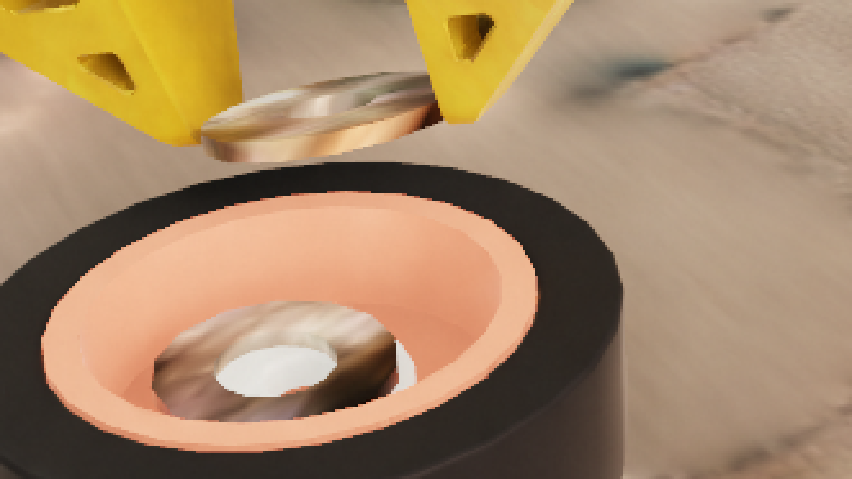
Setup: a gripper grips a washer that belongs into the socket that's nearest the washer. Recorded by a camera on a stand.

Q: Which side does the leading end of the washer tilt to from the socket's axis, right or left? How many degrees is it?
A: 5 degrees right
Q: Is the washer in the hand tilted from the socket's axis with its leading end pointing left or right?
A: right
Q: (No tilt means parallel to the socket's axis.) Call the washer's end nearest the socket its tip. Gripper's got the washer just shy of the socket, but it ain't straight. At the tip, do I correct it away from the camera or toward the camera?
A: Away
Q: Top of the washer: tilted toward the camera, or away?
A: Away
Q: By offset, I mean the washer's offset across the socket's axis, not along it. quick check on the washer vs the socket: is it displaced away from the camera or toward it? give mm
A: away from the camera, 22.0 mm
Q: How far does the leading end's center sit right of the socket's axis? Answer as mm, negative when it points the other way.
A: 6.6
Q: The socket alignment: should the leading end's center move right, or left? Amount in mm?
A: 6.6 mm left
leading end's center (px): [333, 124]
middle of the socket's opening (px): [293, 304]
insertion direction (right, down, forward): [0.04, 0.87, 0.49]
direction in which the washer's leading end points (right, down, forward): [0.17, 0.94, 0.29]
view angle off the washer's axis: 78 degrees
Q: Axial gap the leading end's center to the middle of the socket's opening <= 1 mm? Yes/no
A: no
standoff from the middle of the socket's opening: 10.1 mm
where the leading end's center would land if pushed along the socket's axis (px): [341, 202]
